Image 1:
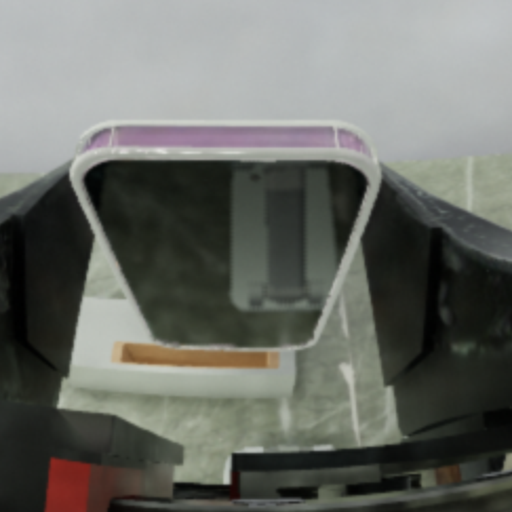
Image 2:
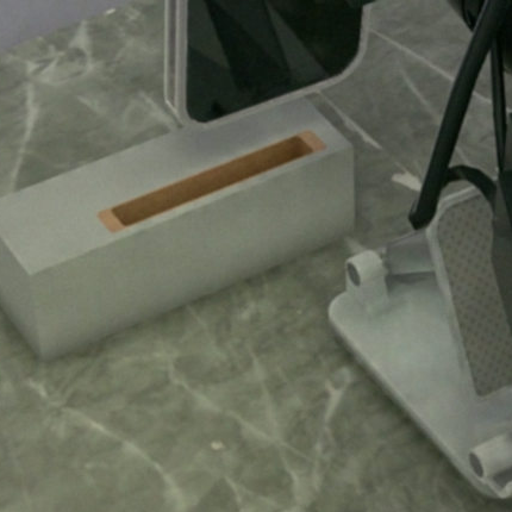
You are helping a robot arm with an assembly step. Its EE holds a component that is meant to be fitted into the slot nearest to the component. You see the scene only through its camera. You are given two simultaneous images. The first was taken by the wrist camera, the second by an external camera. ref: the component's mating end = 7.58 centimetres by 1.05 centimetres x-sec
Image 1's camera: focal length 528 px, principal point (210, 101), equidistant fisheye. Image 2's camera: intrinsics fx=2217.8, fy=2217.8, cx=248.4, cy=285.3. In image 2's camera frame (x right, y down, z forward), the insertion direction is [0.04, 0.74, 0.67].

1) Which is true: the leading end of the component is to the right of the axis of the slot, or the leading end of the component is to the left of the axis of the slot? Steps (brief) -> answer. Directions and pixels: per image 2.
Leading end at (265, 99), slot at (213, 180)
Gap along the axis ≈ 28.5 mm
Pushed straight in, it lands at (268, 163)
Its miss has a component of 56.3 px right
Scale that way ≈ 2.82 px/mm
Offset = 56.3 / 2.82 = 20.0 mm
Final answer: right
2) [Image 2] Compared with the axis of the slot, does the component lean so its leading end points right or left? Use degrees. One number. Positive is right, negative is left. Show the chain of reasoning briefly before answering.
Leading end at (265, 99)
30 mm back along its center line: (269, 32)
If it were straight, that would be at (261, 29)
The difference has a component of 6.8 px right
At about 2.96 px/mm, that's 6.8 / 2.96 = 2.3 mm
Its rear end leans asin(2.3 / 30) = 4° that way, so its leading end points left
Final answer: -4
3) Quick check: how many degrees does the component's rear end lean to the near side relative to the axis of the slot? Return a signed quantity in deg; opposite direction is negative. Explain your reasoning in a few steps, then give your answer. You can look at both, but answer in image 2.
Leading end at (265, 99)
30 mm back along its center line: (269, 32)
If it were straight, that would be at (261, 29)
The difference has a component of 3.9 px to the near side
At about 1.73 px/mm, that's 3.9 / 1.73 = 2.3 mm
Its rear end leans asin(2.3 / 30) = 4° that way, so its leading end points to the far side
Final answer: 4
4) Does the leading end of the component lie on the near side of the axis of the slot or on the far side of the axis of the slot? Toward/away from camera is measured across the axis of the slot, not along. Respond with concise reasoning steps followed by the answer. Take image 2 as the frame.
Image 2: leading end at (265, 99), slot at (213, 180)
Image 1: leading end at (232, 340), slot at (194, 356)
Let g be the gap along the axis, d the offset away from image 2's camera, and s the offset to the right in image 2
s ≈ 20.0 mm
In image 2 it looks 26.6 mm out along the axis: 0.77 g + 0.63 d - 0.01 s = 26.6
In image 1 it looks 19.3 mm across the axis (right is positive): 0.72 d + 0.69 s = 19.3
Solving: g = 28.6 mm, d = 7.6 mm
Final answer: far side
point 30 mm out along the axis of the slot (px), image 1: (187, 333)
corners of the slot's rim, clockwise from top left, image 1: (123, 343), (268, 347), (268, 367), (120, 362)
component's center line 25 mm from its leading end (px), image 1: (231, 324)
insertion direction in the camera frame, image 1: [0.08, 0.75, 0.65]
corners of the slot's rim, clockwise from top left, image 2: (109, 209), (298, 135), (314, 151), (124, 227)
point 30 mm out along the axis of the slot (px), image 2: (208, 112)
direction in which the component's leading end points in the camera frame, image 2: [-0.04, 0.69, 0.72]
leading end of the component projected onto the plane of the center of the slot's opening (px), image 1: (235, 361)
